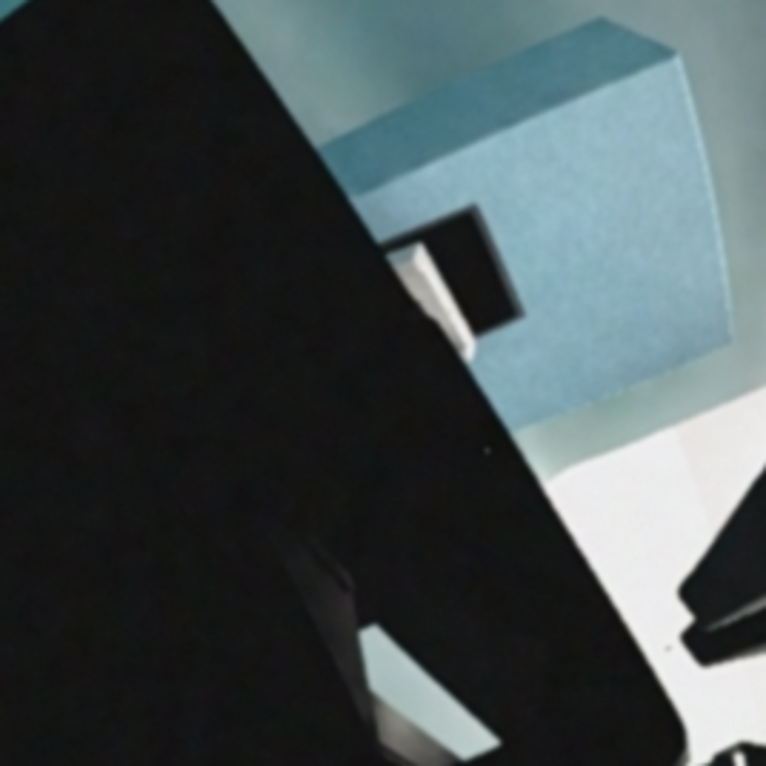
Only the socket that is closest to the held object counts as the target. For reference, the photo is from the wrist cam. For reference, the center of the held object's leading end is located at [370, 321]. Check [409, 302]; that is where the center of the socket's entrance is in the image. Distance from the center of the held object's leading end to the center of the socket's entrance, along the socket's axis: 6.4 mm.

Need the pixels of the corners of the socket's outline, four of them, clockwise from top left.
[292, 286], [469, 207], [518, 318], [357, 382]
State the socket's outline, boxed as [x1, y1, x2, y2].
[292, 207, 518, 382]
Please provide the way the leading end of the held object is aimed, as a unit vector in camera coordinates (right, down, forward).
[0.33, -0.57, 0.75]
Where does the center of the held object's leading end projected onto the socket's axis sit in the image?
[411, 325]
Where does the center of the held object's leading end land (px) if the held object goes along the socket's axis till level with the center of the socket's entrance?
[369, 298]
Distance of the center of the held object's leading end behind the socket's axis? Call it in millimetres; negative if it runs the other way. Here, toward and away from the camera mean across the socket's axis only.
-1.3
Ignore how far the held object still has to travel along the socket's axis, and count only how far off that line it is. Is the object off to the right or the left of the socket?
It's off to the left.
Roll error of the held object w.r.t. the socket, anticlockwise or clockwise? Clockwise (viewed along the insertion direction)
anticlockwise
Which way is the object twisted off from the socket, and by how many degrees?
Counterclockwise, 4°
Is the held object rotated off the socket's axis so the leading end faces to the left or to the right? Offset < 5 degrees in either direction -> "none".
right
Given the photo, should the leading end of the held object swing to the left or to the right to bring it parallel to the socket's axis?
left
